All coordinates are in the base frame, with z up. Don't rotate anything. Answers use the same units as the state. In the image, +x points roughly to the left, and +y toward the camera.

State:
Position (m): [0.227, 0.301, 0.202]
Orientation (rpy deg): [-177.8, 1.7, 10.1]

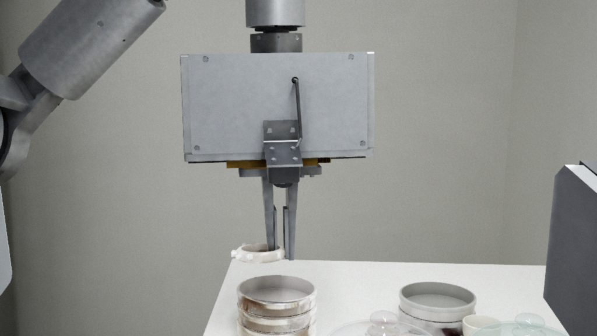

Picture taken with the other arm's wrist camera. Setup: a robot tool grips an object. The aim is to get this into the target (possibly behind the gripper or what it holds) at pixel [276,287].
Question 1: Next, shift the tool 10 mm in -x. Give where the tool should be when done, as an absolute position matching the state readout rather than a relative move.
[0.217, 0.301, 0.202]
